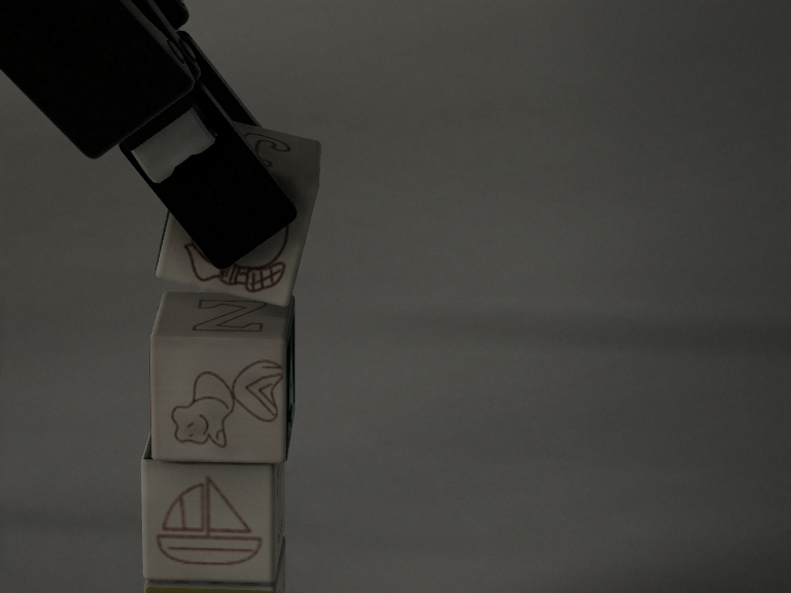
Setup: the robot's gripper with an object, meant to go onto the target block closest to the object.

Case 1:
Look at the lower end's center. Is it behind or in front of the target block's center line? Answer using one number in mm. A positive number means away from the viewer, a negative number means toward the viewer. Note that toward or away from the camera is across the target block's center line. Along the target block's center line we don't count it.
-0.4
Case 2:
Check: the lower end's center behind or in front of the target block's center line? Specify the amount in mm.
in front, 0.4 mm
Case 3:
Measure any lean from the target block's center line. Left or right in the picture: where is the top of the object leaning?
Right
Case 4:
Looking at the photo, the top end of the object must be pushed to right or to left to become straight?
left
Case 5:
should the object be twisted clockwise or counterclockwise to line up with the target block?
clockwise
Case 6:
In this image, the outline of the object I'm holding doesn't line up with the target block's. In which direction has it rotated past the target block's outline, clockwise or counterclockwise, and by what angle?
Counterclockwise, 2°.
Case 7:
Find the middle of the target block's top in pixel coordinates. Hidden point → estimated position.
(223, 314)
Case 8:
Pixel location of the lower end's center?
(224, 270)
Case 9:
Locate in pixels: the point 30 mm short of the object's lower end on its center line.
(254, 146)
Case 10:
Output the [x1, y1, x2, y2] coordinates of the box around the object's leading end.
[153, 233, 292, 309]
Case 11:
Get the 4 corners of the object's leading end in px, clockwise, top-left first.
(162, 233), (292, 263), (288, 309), (153, 278)
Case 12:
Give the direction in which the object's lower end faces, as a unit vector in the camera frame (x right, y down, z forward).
[-0.24, 0.91, 0.33]
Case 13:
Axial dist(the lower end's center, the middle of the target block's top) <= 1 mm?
no
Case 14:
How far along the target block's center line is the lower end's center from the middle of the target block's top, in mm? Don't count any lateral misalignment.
10.5 mm
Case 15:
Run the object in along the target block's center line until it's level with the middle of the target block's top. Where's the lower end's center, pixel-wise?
(224, 314)
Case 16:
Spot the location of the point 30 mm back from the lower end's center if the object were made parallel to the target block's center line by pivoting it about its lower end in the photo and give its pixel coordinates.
(223, 142)
